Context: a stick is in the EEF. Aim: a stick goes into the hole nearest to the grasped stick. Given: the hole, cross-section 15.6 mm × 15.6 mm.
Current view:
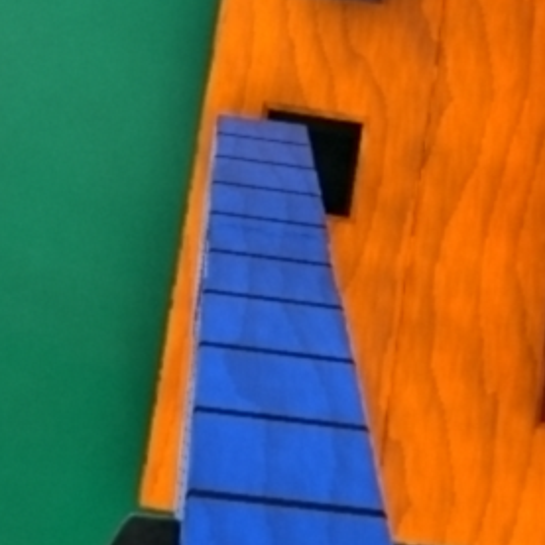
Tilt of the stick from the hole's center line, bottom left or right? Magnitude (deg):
1 degree left
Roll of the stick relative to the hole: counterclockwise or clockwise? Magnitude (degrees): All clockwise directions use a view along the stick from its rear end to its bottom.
1 degree counterclockwise
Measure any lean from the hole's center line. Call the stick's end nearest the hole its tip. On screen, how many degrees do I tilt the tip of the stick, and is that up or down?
20°, down
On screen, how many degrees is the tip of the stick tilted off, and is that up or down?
20°, up
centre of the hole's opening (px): (309,162)
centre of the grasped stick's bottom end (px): (255,162)
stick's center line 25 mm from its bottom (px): (257,205)
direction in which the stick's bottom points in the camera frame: [-0.08, -0.18, 0.98]
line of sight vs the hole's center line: 6 degrees
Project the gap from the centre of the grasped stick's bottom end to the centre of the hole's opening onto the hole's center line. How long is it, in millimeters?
Unclear when looking along the axis: probably 0 to 20 mm. A side view would help.
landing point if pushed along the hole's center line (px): (255,165)
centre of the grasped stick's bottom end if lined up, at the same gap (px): (310,159)
